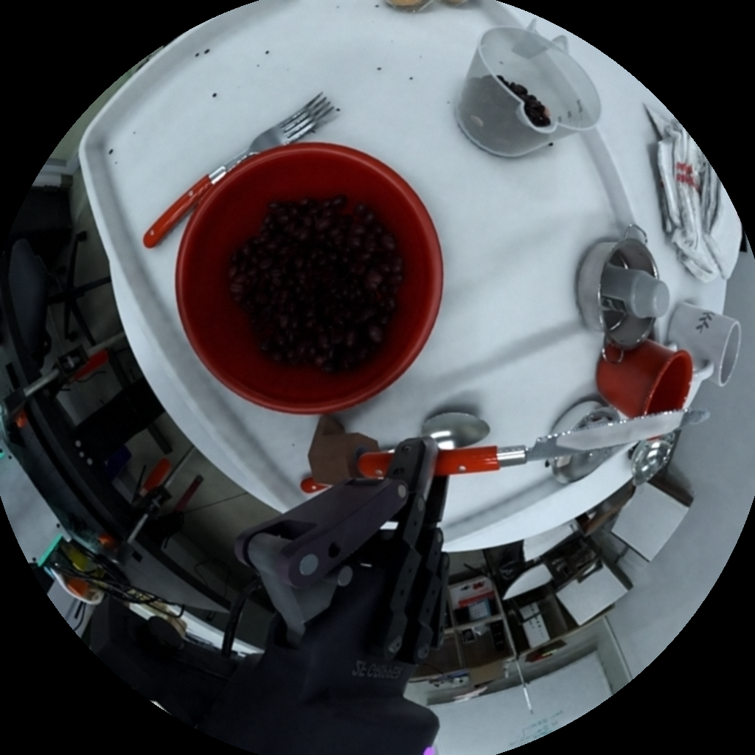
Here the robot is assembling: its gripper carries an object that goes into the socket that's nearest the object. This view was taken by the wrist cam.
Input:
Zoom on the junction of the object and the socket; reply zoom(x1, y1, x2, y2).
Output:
zoom(280, 390, 440, 550)
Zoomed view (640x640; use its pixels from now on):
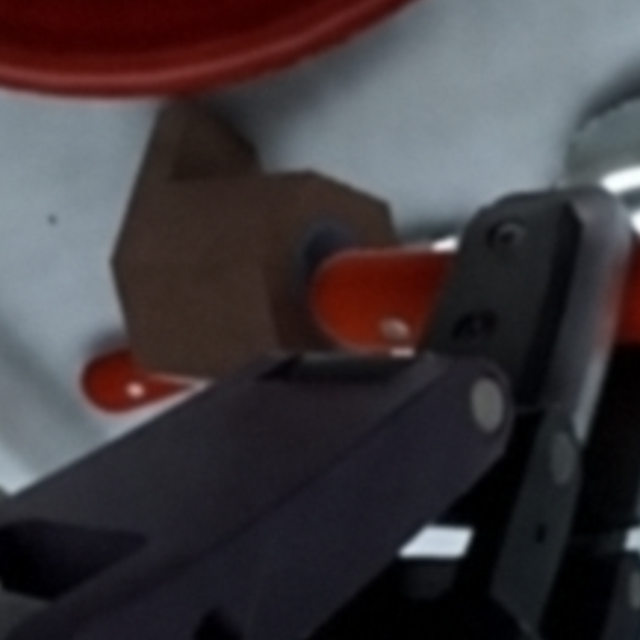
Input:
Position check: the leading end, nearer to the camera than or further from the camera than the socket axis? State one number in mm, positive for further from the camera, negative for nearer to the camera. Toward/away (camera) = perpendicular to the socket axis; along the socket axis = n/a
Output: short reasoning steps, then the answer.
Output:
Leading end at [320, 302], socket at [341, 288]
Gap along the axis ≈ 2.6 mm
Pushed straight in, it lands at [308, 302]
Its miss has a component of 33.9 px nearer to the camera
Scale that way ≈ 3.91 px/mm
Offset = 33.9 / 3.91 = 8.7 mm
Answer: -8.7
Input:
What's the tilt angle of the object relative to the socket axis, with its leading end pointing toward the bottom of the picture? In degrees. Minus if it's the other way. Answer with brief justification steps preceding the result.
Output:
Leading end at [320, 302]
50 mm back along its center line: [613, 292]
If it were straight, that would be at [602, 293]
The difference has a component of 0.2 px toward the top of the picture
At about 7.19 px/mm, that's 0.2 / 7.19 = 0.0 mm
Its tail end leans asin(0.0 / 50) = 0° that way
Answer: 0
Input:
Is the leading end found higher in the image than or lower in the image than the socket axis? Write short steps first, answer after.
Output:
Leading end at [320, 302], socket at [341, 288]
Gap along the axis ≈ 2.6 mm
Pushed straight in, it lands at [308, 302]
Its miss has a component of 13.1 px toward the bottom of the picture
Scale that way ≈ 5.95 px/mm
Offset = 13.1 / 5.95 = 2.2 mm
Answer: Lower
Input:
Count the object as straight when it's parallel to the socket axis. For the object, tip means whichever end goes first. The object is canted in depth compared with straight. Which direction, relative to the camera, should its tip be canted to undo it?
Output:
Away from the camera
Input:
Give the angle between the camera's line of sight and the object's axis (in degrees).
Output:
54
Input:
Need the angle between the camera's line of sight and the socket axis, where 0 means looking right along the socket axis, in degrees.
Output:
51
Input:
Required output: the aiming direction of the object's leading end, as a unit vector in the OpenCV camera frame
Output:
[-0.84, 0.18, 0.51]
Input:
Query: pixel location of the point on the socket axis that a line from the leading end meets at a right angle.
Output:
[353, 288]
